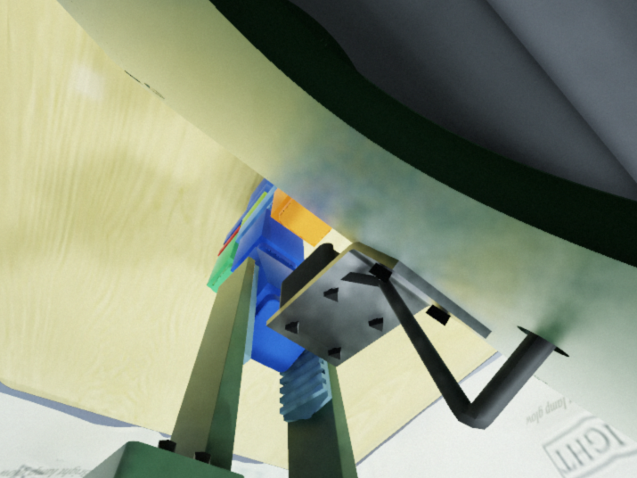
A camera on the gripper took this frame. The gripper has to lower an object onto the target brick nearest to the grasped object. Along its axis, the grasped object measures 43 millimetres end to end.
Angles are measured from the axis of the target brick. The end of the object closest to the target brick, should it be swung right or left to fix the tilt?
It should be swung right.
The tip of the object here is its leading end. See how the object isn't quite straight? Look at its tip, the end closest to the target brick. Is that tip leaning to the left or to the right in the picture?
Left
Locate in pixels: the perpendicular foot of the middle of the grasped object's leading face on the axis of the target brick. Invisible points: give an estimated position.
(263, 291)
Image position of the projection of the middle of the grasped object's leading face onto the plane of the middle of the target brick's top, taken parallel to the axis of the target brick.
(264, 266)
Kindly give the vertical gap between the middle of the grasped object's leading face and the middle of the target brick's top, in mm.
17.4
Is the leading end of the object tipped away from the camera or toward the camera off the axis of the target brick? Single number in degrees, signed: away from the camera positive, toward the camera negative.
11.1
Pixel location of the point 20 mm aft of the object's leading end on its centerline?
(268, 306)
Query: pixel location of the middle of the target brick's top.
(266, 272)
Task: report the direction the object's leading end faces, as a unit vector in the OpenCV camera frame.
[-0.18, -0.34, 0.92]
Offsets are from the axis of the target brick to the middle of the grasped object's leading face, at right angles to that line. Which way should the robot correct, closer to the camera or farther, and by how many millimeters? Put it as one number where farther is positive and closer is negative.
+3.9 mm
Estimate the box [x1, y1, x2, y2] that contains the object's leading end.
[218, 246, 303, 321]
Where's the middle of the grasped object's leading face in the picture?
(261, 285)
